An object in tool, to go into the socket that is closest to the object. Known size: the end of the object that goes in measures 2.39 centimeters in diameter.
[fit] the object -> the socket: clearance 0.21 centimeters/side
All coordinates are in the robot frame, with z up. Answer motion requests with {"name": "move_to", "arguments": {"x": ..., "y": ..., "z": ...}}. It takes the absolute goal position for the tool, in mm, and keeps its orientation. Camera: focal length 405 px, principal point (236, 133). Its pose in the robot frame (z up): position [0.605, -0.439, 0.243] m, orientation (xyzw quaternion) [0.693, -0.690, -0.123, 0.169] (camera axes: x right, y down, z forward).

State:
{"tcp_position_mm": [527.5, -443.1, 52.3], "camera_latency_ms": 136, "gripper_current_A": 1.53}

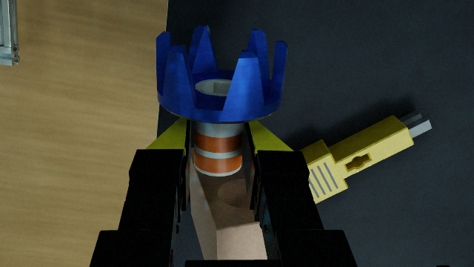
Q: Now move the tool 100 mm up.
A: {"name": "move_to", "arguments": {"x": 527.5, "y": -443.1, "z": 152.3}}
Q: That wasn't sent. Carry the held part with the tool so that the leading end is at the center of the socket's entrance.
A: {"name": "move_to", "arguments": {"x": 511.9, "y": -457.2, "z": 54.5}}
